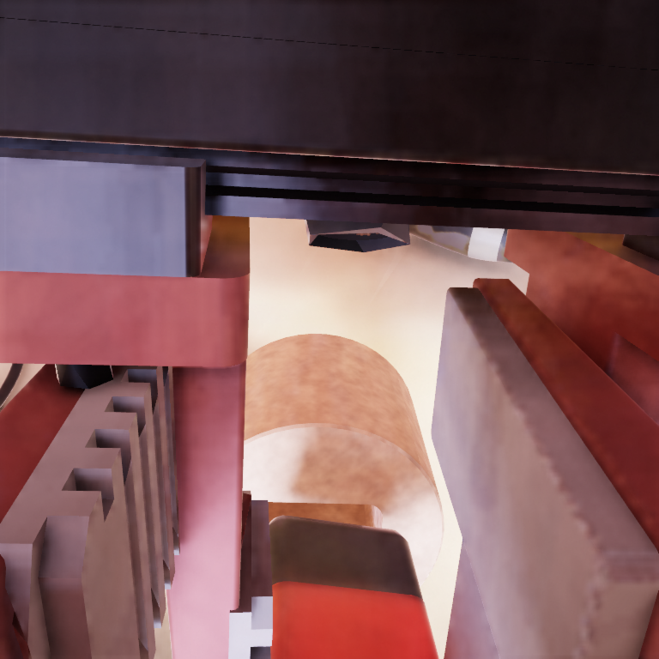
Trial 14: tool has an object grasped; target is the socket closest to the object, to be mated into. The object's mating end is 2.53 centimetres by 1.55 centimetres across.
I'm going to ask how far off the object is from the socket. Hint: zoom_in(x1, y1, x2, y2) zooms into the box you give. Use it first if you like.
zoom_in(160, 360, 450, 650)
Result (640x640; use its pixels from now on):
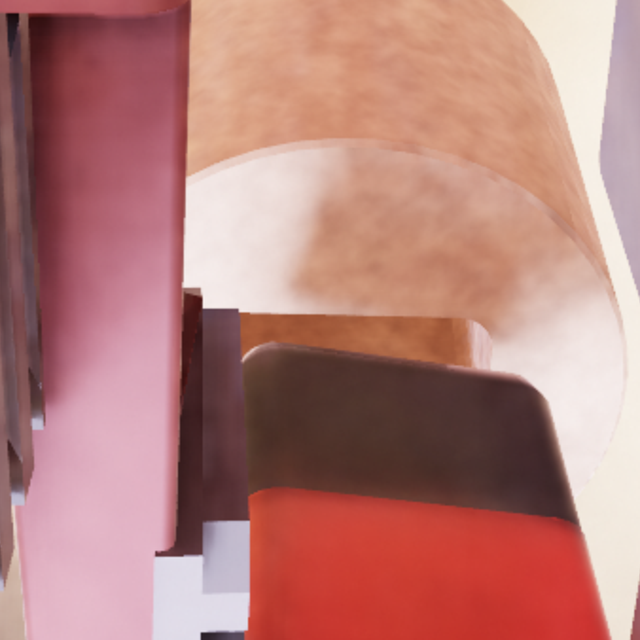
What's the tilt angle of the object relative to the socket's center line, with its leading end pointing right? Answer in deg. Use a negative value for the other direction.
-4
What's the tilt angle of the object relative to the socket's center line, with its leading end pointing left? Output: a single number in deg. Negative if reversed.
4
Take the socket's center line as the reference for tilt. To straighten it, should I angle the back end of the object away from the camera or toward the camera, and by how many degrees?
Toward the camera, 5 degrees
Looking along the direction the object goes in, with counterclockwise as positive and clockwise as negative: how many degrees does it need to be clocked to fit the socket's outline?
12°
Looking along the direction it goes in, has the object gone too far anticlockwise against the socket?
No
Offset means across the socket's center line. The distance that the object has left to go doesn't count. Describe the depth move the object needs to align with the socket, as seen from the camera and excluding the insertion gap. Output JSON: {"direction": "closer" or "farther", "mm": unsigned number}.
{"direction": "farther", "mm": 9}
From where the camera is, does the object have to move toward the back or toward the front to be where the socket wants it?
back
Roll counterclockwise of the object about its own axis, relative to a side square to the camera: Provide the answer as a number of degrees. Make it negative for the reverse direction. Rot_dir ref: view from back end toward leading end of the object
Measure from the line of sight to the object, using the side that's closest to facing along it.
-20
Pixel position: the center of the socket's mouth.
(344, 388)
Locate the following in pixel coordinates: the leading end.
(374, 416)
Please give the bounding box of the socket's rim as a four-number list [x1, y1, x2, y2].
[200, 311, 495, 462]
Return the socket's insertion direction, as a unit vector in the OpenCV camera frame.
[-0.02, -0.39, 0.92]
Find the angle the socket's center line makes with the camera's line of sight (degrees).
40 deg
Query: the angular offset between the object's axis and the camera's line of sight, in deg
46 deg
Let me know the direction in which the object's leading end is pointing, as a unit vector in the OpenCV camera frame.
[-0.10, -0.46, 0.88]
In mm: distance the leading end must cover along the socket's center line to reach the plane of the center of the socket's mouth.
14 mm
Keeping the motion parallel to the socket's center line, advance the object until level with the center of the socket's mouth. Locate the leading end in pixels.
(370, 304)
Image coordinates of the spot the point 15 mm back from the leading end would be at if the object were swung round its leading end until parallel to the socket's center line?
(379, 562)
